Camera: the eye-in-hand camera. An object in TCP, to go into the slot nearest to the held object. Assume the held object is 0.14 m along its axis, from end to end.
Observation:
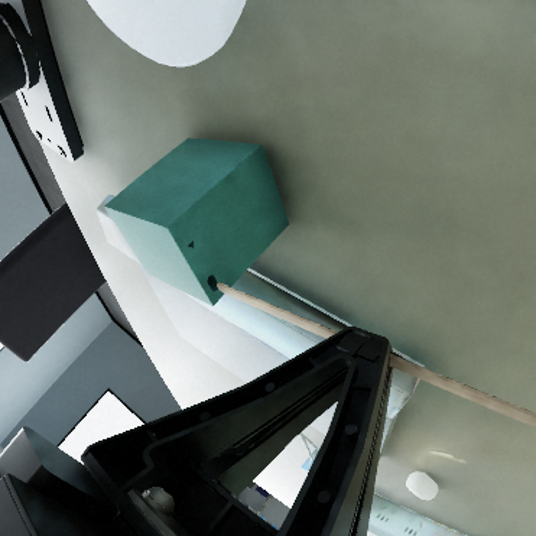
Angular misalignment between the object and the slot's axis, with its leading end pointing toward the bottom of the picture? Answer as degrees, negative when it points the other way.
0

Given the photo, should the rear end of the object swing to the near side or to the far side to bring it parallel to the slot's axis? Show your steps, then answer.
If it were straight, the object would be seen about 47° from end-on
It's seen about 41° from end-on
Its rear end leans 47 - 41 = 6° to the near side, so its leading end points to the far side
So: far side

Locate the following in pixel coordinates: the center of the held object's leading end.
(218, 286)

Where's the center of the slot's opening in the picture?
(213, 283)

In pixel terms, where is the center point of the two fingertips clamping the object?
(371, 349)

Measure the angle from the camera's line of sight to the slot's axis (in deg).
47 deg

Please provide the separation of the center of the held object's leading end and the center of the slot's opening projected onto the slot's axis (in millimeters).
3.1 mm

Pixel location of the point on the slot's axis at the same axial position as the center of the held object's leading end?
(218, 285)

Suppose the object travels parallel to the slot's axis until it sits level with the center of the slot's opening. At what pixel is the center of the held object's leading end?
(213, 283)

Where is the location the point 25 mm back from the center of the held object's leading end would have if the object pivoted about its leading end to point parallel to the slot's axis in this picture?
(265, 307)
